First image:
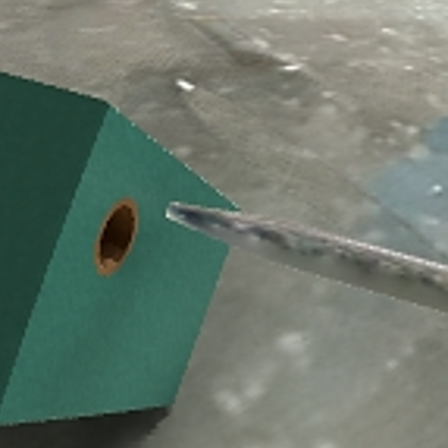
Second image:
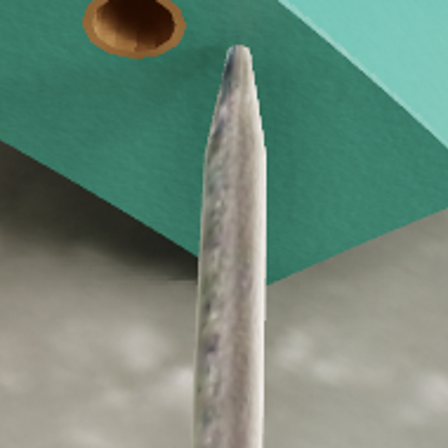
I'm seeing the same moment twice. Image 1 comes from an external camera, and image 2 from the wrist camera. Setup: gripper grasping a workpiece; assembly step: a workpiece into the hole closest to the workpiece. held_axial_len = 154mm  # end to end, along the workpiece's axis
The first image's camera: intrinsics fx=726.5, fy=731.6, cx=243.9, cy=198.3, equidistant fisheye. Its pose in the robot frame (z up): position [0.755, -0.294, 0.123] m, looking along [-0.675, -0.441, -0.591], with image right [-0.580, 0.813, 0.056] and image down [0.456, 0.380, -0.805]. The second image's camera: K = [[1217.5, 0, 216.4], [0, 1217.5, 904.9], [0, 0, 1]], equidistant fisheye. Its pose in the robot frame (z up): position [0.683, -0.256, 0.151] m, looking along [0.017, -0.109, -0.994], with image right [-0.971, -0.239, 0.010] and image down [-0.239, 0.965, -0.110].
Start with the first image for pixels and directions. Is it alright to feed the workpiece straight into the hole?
No. Swing the workpiece's back end 2° toward the bottom of the picture, pivoting on its leading end. Shift the workpiece 5 mm toward the bottom of the picture and 8 mm nearer to the camera. Then push it straight in.
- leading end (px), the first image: (170, 210)
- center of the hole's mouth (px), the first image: (117, 237)
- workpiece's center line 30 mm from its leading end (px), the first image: (409, 278)
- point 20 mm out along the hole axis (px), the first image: (281, 296)
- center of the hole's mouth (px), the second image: (133, 24)
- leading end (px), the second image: (238, 52)
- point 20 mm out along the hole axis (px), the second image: (112, 180)
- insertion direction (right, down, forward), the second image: [0.05, -0.99, 0.11]
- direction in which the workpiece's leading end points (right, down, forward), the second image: [0.03, -0.99, 0.14]
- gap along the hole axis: 1 mm
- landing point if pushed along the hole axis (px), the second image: (239, 42)
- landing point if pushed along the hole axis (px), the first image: (159, 206)
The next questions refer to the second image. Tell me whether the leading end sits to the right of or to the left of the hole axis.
right
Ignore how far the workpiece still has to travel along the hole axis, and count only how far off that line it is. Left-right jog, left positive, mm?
10 mm
